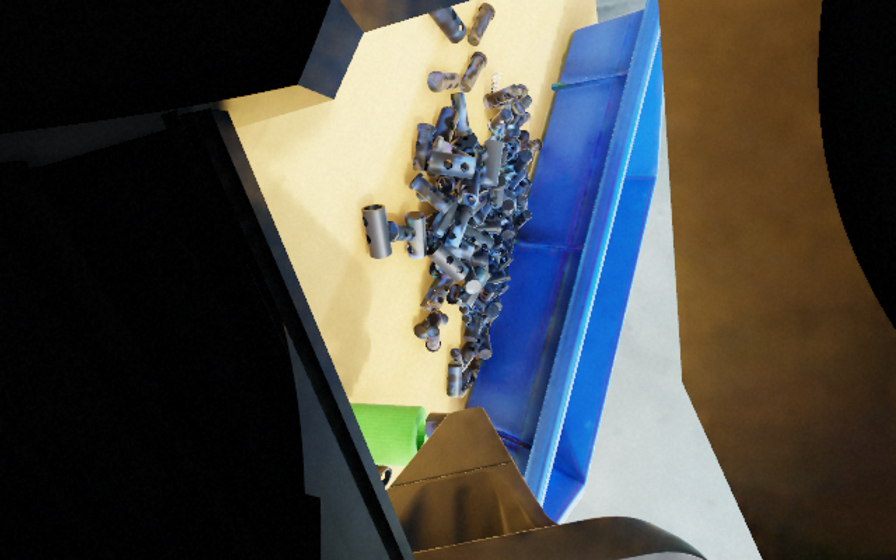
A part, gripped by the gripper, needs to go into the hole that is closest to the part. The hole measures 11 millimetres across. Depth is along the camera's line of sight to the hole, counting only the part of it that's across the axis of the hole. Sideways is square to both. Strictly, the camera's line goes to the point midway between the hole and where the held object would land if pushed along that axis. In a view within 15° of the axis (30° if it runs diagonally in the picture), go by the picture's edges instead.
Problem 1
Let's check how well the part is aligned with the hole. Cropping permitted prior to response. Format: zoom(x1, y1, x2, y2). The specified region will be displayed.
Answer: zoom(350, 350, 490, 490)
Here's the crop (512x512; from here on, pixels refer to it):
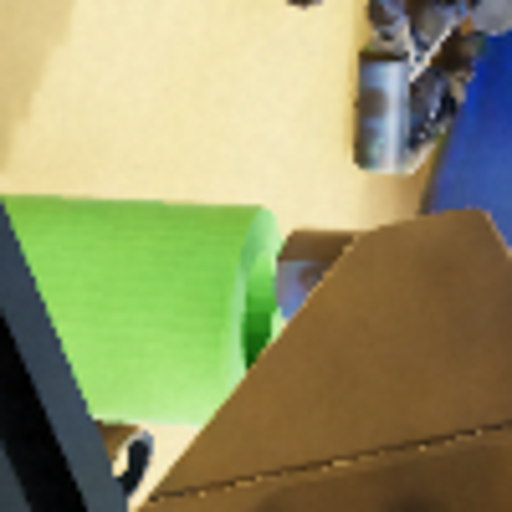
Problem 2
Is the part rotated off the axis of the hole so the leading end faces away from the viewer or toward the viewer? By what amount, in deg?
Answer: 14.5 degrees away
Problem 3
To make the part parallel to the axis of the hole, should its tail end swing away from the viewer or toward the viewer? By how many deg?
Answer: 14.5 degrees away
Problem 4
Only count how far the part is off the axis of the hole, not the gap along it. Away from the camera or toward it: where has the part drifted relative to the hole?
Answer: Toward it
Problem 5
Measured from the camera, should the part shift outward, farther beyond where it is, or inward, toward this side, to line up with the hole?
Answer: Outward
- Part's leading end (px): (294,276)
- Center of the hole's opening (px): (259,315)
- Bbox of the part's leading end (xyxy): [271, 226, 316, 327]
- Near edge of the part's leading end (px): (271,274)
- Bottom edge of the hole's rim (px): (253,382)
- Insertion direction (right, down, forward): [-0.98, 0.02, 0.20]
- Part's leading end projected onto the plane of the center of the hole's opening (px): (249,273)
